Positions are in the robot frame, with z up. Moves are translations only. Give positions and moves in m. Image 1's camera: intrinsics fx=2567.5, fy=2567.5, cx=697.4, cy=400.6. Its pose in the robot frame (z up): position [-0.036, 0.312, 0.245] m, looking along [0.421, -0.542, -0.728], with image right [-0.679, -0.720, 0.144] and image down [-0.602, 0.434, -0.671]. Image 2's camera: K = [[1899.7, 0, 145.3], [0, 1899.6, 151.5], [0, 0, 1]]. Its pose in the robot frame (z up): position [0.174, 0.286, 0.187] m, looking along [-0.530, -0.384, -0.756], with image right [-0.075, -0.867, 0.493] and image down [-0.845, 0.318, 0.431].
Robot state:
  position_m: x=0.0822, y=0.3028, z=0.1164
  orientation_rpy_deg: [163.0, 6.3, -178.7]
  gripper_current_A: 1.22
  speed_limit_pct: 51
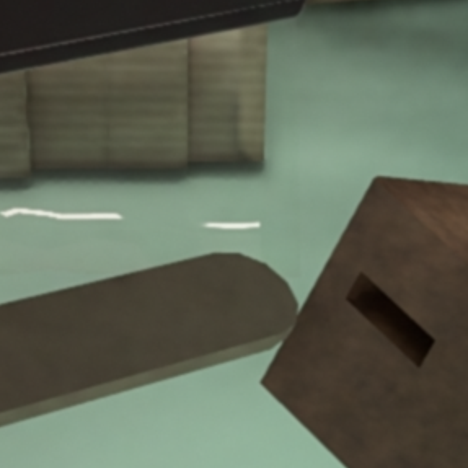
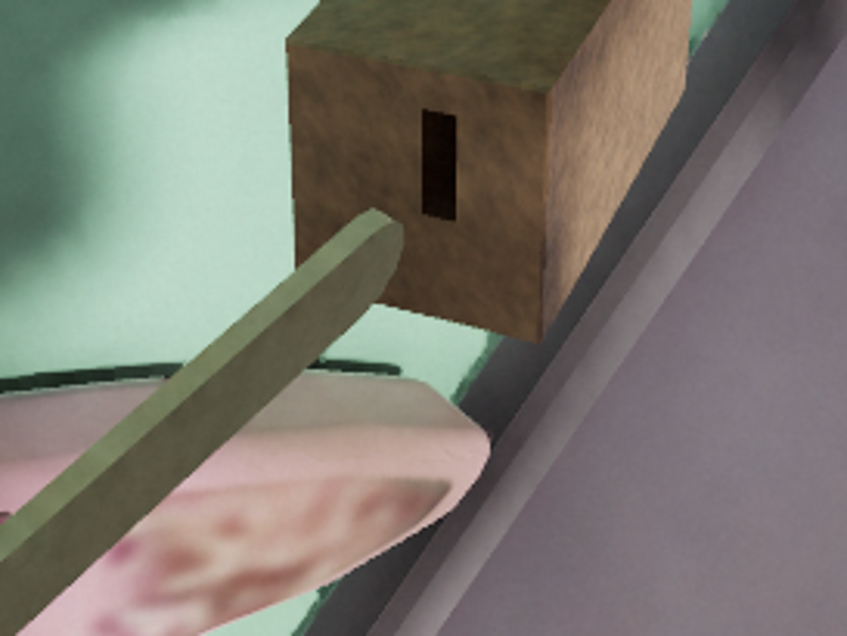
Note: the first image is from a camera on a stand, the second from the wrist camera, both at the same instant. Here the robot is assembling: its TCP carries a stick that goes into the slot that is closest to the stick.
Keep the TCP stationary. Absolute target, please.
x=0.0822, y=0.3028, z=0.1164

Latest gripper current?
1.22 A
